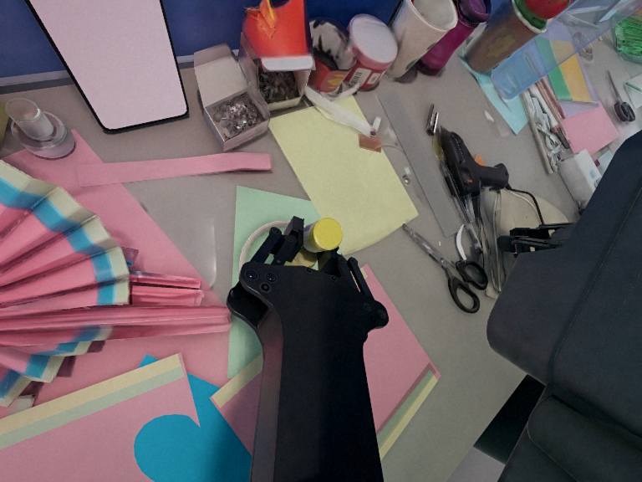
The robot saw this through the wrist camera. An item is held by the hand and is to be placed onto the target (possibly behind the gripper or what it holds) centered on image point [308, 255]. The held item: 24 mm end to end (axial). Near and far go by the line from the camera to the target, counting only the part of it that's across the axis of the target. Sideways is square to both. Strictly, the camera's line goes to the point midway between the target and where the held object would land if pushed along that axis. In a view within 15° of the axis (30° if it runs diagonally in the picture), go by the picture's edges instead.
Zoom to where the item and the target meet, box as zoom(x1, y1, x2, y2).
zoom(250, 200, 350, 300)
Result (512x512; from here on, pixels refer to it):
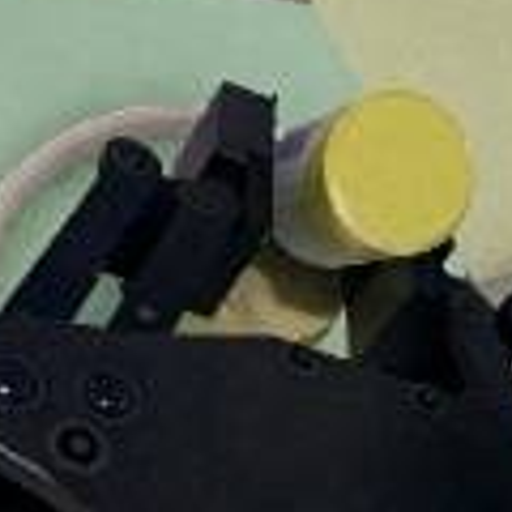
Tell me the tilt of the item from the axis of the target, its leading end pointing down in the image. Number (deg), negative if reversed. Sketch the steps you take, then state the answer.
Leading end at (328, 192)
20 mm back along its center line: (391, 174)
If it were straight, that would be at (384, 158)
The difference has a component of 16.9 px down in the image
At about 7.94 px/mm, that's 16.9 / 7.94 = 2.1 mm
Its back end leans asin(2.1 / 20) = 6° that way, so its leading end points up in the image
So: -6
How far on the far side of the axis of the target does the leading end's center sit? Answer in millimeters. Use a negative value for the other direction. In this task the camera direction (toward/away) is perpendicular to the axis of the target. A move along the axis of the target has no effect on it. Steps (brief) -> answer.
Leading end at (328, 192), target at (298, 280)
Gap along the axis ≈ 14.2 mm
Pushed straight on, it lands at (295, 213)
Its miss has a component of 29.8 px farther from the camera
Scale that way ≈ 6.28 px/mm
Offset = 29.8 / 6.28 = 4.7 mm
So: 4.7
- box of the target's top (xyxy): [245, 226, 350, 335]
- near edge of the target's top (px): (252, 306)
